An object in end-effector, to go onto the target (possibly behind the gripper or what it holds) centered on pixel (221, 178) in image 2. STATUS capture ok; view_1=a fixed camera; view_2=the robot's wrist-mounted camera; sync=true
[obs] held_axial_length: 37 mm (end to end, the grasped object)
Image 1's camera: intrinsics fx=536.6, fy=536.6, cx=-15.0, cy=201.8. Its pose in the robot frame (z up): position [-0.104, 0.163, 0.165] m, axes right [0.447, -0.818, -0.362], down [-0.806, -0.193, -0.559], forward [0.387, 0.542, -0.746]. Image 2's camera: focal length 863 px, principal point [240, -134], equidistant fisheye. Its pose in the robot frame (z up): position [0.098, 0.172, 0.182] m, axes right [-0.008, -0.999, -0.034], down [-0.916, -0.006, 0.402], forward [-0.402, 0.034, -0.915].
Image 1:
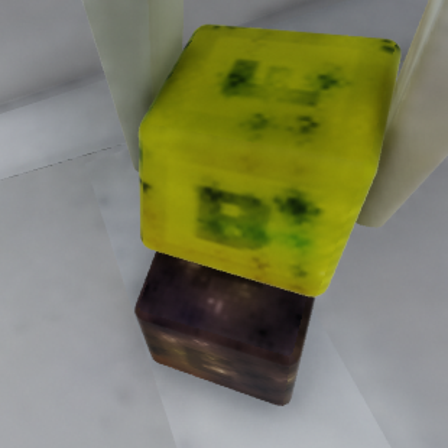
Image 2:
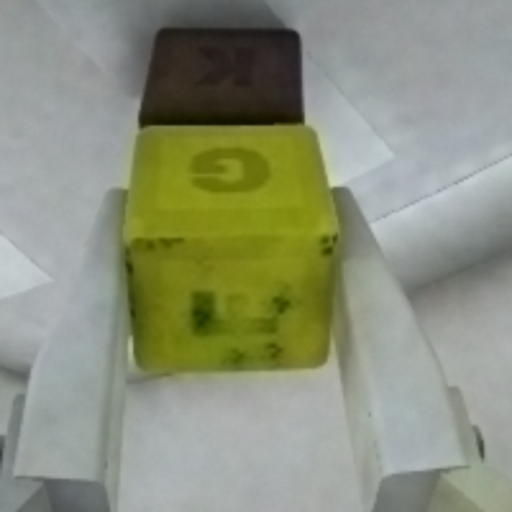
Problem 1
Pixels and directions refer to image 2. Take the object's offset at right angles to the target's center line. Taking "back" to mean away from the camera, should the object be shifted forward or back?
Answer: back

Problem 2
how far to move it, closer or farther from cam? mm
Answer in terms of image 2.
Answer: farther, 7.8 mm

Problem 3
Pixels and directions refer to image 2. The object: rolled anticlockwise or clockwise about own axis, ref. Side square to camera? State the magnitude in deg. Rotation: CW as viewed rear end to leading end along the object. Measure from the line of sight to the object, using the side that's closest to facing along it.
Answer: 2° clockwise

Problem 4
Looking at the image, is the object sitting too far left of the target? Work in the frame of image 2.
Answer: No

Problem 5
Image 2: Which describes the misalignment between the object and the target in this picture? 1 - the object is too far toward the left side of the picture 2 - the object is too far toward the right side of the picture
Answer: 2

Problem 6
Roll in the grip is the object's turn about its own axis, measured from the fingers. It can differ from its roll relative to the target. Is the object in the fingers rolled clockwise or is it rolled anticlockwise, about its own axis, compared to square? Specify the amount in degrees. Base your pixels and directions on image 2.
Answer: 1° anticlockwise

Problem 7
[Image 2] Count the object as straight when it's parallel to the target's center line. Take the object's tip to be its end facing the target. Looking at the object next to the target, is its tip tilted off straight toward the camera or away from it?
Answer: Its tip is tilted off away from the camera.

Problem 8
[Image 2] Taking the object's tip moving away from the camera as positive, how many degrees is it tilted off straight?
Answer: 10°

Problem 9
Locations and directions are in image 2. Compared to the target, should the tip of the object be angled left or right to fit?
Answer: Right.
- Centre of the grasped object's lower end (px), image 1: [245, 214]
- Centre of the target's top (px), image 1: [228, 267]
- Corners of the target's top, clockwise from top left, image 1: [177, 195], [328, 223], [295, 361], [132, 310]
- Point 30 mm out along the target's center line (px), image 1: [225, 197]
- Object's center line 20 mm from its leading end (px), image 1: [257, 148]
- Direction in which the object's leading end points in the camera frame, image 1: [0.22, 0.67, 0.71]
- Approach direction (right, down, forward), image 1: [0.36, 0.56, 0.75]
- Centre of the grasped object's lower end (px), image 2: [226, 194]
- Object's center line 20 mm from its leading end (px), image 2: [229, 253]
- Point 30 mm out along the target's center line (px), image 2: [214, 279]
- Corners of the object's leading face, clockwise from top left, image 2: [137, 122], [315, 120], [307, 255], [145, 258]
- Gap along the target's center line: 12.6 mm
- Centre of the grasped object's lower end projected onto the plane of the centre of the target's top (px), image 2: [229, 154]
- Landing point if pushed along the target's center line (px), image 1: [245, 242]

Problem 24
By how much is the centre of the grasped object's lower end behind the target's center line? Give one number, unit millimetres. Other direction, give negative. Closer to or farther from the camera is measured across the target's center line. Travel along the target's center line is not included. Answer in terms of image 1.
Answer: 7.0

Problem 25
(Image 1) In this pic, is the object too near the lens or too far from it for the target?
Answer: Too far

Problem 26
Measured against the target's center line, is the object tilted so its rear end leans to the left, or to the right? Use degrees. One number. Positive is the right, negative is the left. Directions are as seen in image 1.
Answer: 7

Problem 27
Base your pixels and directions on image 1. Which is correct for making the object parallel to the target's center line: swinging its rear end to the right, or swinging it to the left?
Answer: Left
